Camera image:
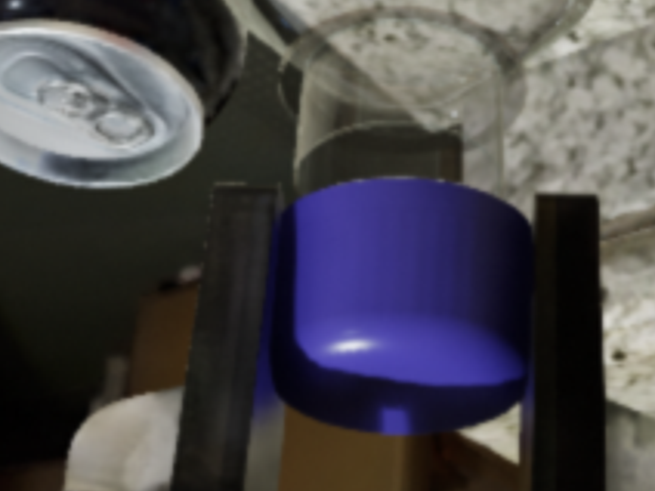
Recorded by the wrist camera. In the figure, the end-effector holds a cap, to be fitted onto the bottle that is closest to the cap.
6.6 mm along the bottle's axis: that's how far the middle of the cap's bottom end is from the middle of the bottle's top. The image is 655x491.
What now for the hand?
Shift the cap 2 mm to the near side. Then slide it straight on.
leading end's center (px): x=403, y=242
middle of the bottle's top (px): x=399, y=186
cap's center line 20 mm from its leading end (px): x=398, y=402
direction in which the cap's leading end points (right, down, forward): [0.06, -0.84, 0.55]
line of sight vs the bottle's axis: 58.8°
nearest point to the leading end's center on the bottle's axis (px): x=397, y=235
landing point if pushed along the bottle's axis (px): x=404, y=193
